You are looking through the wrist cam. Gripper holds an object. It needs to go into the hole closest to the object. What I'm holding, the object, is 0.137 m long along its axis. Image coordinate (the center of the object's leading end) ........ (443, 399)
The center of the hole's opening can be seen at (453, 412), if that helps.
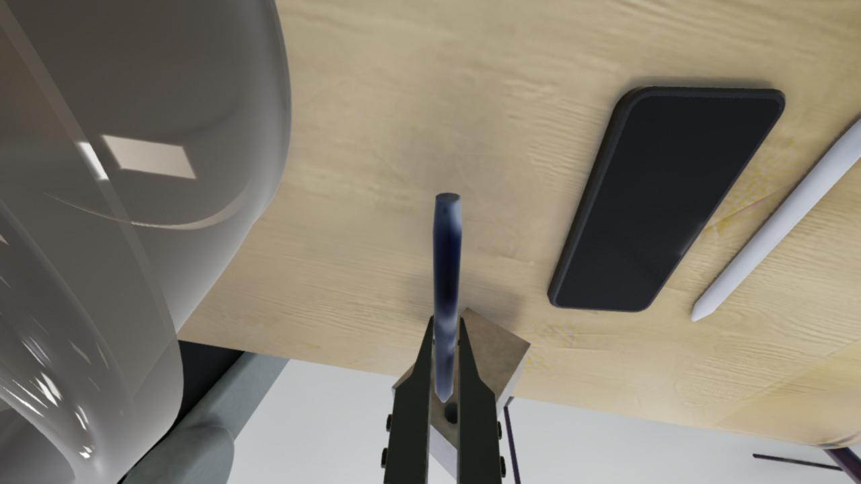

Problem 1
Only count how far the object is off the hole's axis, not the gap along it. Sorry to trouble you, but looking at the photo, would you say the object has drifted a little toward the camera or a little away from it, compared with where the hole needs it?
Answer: away
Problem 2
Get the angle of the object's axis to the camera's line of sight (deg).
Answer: 25°
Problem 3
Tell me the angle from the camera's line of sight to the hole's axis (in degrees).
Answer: 23°
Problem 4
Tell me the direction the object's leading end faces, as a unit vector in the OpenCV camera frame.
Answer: [0.02, 0.84, 0.55]
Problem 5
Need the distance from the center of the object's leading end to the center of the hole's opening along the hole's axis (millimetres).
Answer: 12 mm
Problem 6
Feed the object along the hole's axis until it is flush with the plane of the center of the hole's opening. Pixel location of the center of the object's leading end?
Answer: (443, 408)
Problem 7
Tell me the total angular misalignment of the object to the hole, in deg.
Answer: 1°
